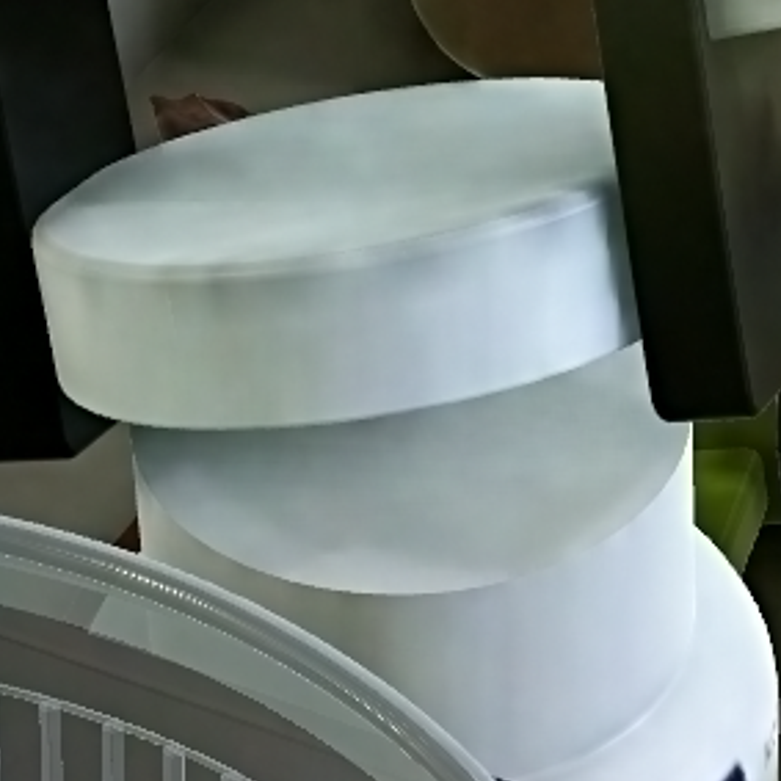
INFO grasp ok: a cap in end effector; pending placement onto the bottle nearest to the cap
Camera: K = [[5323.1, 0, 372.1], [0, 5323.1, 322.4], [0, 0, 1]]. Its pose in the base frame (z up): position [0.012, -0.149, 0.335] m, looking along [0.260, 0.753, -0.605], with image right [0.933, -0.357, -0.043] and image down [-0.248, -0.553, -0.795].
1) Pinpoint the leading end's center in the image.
(384, 323)

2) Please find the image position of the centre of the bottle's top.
(411, 411)

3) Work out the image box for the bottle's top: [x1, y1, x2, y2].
[135, 245, 690, 591]

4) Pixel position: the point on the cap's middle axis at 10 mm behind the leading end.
(361, 187)

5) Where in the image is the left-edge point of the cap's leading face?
(58, 377)

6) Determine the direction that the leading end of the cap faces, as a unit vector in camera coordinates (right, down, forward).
[0.17, 0.95, 0.27]

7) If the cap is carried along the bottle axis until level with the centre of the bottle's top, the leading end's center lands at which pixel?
(391, 450)

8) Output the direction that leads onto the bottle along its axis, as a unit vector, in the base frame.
[0.00, 0.00, -1.00]

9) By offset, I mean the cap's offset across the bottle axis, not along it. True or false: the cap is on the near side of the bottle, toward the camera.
True

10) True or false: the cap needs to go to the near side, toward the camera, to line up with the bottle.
False

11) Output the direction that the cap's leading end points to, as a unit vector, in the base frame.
[-0.01, -0.38, -0.92]

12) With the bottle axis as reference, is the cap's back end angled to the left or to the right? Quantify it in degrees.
7° left

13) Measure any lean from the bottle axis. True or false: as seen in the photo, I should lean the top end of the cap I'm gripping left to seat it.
False

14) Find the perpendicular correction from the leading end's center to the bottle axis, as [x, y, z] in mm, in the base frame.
[2.9, 3.6, 0.0]

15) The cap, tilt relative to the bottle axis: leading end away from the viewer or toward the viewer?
toward

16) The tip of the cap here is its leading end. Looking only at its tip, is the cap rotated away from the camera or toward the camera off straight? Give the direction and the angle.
Toward the camera, 22°

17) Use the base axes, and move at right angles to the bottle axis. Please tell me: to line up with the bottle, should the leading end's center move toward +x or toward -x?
+x

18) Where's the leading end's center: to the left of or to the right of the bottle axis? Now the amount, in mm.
1.5 mm left

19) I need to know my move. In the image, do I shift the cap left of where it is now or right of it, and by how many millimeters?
Right of it, 1.5 mm
